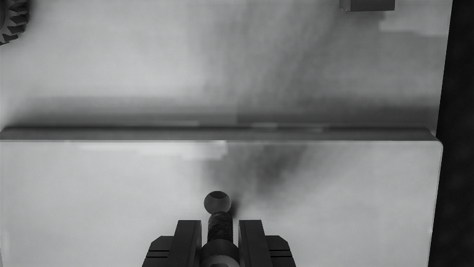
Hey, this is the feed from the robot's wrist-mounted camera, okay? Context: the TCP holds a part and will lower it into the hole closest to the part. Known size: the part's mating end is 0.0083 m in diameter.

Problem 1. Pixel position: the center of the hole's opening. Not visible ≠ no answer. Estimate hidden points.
(217,203)
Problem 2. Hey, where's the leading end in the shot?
(220,221)
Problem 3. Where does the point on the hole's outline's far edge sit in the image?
(216,215)
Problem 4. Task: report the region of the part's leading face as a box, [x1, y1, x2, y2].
[208, 210, 232, 231]
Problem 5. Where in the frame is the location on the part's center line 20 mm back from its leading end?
(219,256)
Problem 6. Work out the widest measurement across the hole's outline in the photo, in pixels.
26 px
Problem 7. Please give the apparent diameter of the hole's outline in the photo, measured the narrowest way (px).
24 px
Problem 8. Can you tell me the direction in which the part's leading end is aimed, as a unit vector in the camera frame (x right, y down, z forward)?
[-0.02, -0.37, 0.93]
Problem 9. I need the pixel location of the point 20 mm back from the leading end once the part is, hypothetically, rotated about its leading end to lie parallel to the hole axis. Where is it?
(218,251)
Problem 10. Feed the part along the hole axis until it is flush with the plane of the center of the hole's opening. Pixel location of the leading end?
(220,218)
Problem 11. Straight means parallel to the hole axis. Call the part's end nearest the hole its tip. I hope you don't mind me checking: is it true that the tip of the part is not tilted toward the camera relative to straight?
No
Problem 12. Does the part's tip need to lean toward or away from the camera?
It needs to lean away from the camera.
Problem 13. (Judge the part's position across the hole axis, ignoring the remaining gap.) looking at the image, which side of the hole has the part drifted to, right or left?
right
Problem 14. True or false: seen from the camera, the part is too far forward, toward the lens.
False
